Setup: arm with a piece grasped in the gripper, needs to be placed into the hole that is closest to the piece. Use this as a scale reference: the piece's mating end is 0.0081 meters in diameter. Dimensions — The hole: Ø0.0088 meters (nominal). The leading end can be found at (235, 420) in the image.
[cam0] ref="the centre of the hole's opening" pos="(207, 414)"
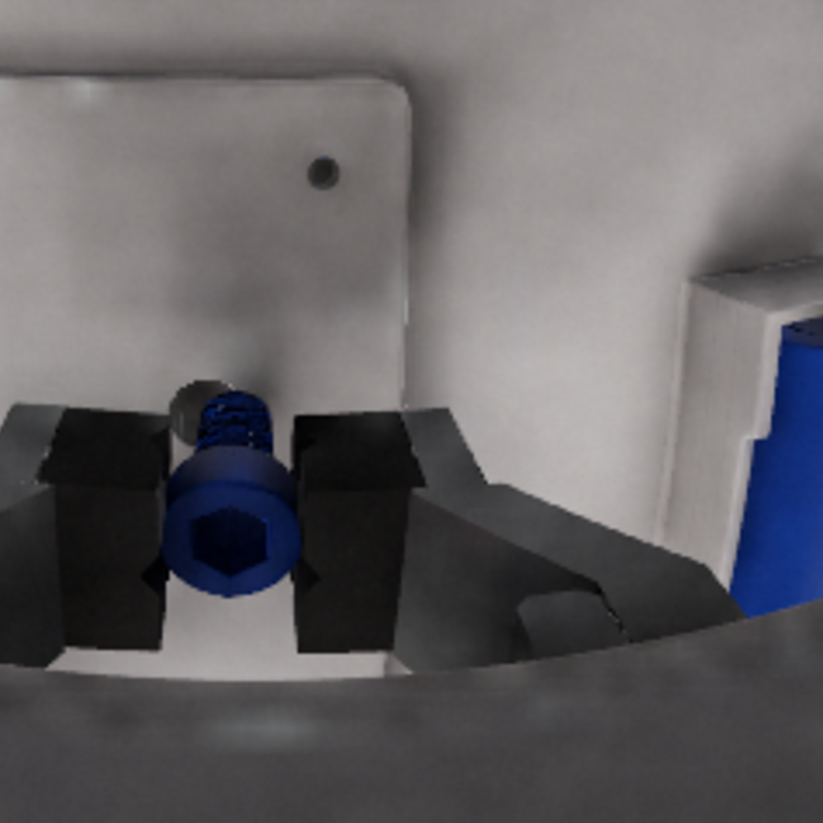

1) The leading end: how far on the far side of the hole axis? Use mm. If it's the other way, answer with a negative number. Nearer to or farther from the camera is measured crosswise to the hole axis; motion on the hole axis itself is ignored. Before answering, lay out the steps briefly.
Leading end at (235, 420), hole at (207, 414)
Gap along the axis ≈ 3.6 mm
Pushed straight in, it lands at (233, 409)
Its miss has a component of 0.9 px toward the camera
Scale that way ≈ 7.62 px/mm
Offset = 0.9 / 7.62 = 0.1 mm
Answer: -0.1
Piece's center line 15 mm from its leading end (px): (233, 477)
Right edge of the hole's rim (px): (245, 407)
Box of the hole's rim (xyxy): [169, 380, 245, 448]
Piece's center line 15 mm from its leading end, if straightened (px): (249, 474)
